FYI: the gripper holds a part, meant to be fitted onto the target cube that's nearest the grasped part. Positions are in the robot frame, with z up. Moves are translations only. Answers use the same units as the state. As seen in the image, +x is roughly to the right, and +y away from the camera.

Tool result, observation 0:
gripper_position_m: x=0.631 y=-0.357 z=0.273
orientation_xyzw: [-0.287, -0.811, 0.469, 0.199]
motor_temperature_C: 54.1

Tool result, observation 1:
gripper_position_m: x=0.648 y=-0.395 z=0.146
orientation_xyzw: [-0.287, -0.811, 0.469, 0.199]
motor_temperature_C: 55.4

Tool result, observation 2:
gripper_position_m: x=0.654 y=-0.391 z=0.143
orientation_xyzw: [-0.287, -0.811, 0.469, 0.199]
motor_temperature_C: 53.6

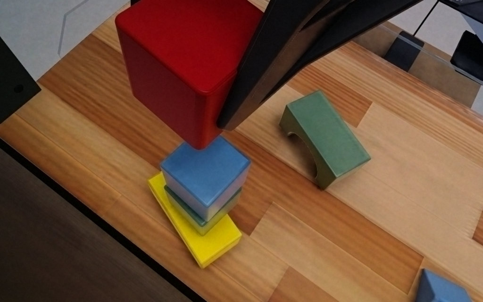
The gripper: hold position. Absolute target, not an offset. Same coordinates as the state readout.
x=0.654 y=-0.391 z=0.143
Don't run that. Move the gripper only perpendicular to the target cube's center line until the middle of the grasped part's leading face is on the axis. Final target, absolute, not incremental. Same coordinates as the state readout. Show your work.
Now at x=0.654 y=-0.391 z=0.143
Move by x=0.003 y=-0.003 z=0.000
x: 0.654 + 0.003 = 0.657
y: -0.391 - 0.003 = -0.394
z: 0.143 + 0.000 = 0.143
Answer: x=0.657 y=-0.394 z=0.143
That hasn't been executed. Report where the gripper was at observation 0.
x=0.631 y=-0.357 z=0.273
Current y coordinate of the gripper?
-0.391
